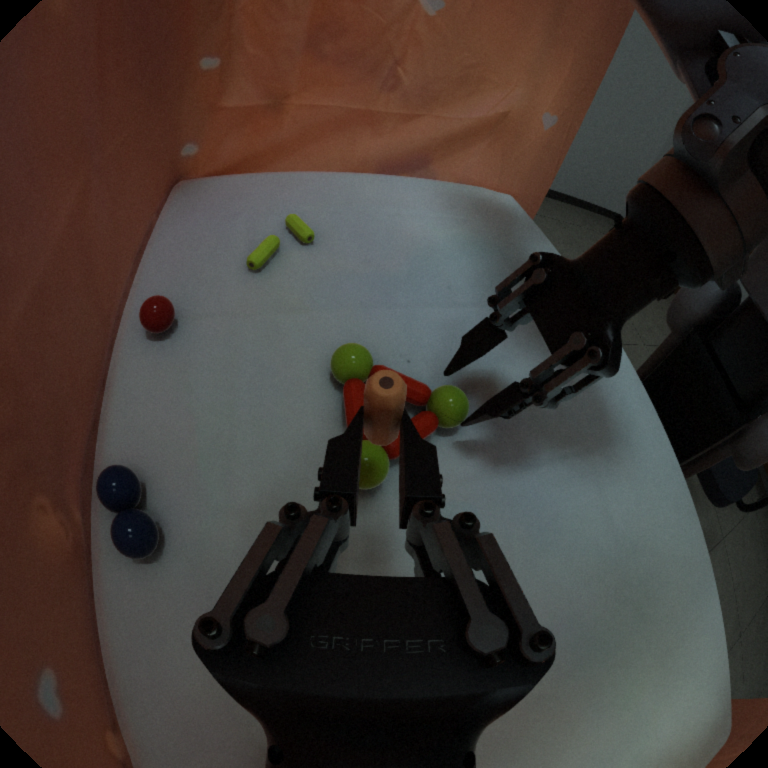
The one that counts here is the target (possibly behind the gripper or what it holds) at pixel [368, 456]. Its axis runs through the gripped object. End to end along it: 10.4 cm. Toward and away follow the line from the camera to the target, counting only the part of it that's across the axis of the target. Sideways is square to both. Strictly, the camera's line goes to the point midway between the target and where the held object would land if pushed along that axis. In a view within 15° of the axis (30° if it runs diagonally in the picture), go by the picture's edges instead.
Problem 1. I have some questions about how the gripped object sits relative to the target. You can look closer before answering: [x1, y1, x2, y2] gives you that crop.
[330, 410, 430, 510]
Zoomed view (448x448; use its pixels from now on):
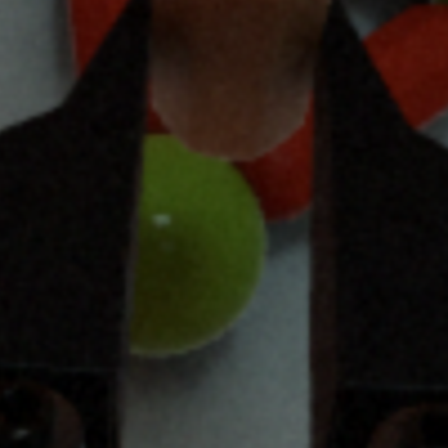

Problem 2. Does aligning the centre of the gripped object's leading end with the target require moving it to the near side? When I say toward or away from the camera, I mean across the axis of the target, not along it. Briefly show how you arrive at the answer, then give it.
Lower end at [220, 189], target at [171, 207]
Gap along the axis ≈ 20.2 mm
Pushed straight on, it lands at [195, 239]
Its miss has a component of 18.8 px to the near side
Scale that way ≈ 6.39 px/mm
Offset = 18.8 / 6.39 = 2.9 mm
So: No

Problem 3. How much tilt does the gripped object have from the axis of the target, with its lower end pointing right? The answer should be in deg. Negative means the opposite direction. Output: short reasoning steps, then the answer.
Lower end at [220, 189]
50 mm back along its center line: [237, 16]
If it were straight, that would be at [305, 21]
The difference has a component of 63.5 px left
At about 9.54 px/mm, that's 63.5 / 9.54 = 6.7 mm
Its tail end leans asin(6.7 / 50) = 8° that way, so its lower end points right
So: 8
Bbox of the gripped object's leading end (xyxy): [111, 91, 329, 293]
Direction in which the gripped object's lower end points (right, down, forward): [-0.05, 0.53, 0.84]
